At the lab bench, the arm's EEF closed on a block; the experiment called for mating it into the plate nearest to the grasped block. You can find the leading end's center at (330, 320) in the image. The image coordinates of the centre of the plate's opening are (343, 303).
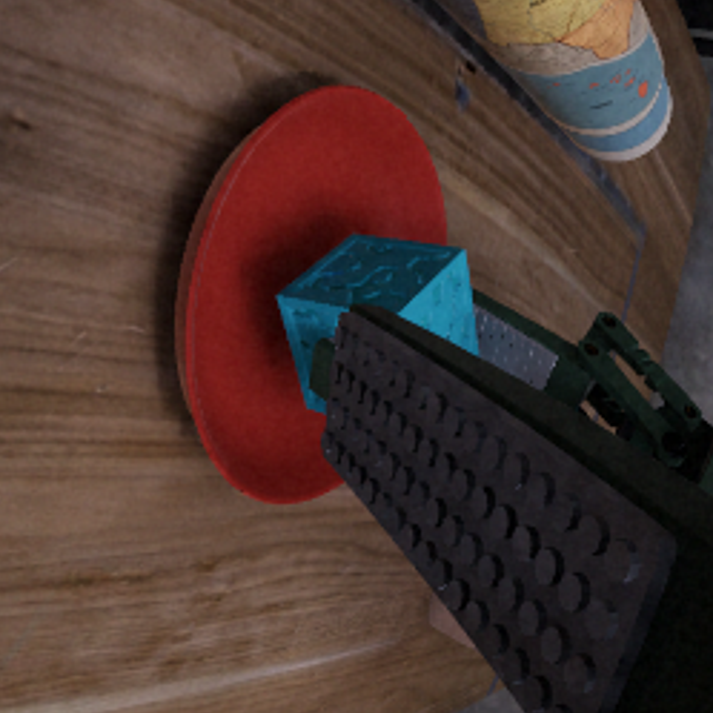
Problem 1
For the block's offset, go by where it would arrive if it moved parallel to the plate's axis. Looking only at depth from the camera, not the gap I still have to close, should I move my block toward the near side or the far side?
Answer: Toward the far side.
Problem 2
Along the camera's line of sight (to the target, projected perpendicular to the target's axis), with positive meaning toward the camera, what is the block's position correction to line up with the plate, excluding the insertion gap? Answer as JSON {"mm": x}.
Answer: {"mm": -12}
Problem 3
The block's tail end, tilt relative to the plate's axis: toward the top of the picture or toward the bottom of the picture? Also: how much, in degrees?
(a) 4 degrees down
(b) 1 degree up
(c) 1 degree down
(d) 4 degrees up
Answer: d
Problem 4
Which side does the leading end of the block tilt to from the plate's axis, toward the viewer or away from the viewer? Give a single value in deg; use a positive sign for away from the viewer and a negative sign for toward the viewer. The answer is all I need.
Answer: 2
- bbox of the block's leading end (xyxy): [276, 233, 376, 408]
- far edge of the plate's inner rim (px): (434, 332)
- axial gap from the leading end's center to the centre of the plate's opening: 4 mm
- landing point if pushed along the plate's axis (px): (322, 317)
